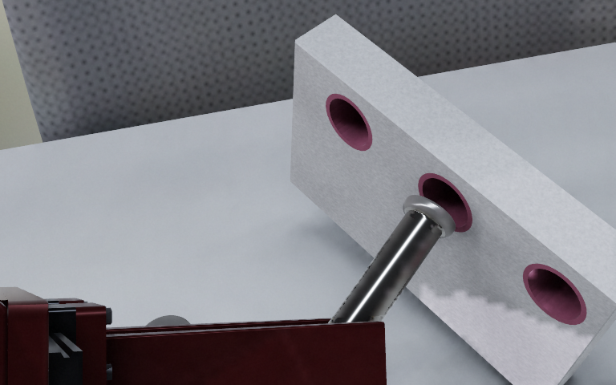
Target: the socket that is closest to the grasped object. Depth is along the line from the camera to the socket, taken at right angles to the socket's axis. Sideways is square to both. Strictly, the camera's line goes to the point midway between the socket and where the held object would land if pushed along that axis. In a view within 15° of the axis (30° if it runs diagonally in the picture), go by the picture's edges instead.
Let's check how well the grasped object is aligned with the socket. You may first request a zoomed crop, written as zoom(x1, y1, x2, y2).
zoom(330, 140, 540, 350)
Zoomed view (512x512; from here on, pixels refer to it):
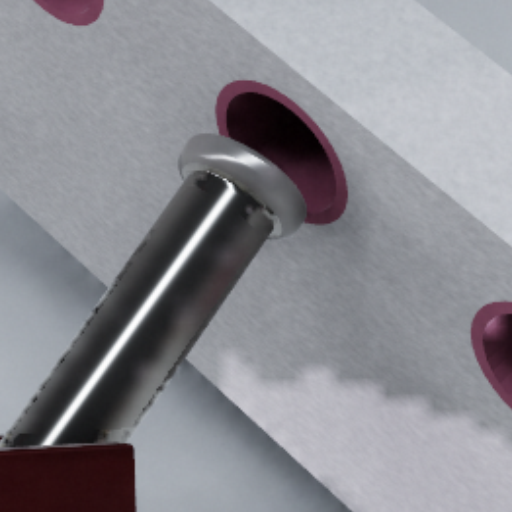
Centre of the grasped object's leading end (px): (249, 175)
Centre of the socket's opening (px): (280, 153)
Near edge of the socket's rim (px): (309, 128)
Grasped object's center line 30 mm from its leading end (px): (109, 377)
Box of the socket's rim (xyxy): [226, 92, 336, 212]
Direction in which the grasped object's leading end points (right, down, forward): [0.58, -0.76, 0.30]
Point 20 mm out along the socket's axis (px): (164, 248)
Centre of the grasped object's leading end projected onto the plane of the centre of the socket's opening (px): (277, 151)
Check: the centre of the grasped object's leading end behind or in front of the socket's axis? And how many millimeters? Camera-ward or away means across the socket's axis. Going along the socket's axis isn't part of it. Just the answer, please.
Behind, 0.2 mm
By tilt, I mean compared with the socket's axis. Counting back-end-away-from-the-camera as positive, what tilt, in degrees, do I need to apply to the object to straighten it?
-8.1 degrees
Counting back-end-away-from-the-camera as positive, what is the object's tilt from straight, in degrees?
8.1 degrees
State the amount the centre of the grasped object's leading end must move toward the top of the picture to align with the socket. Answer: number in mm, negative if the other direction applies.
-0.3
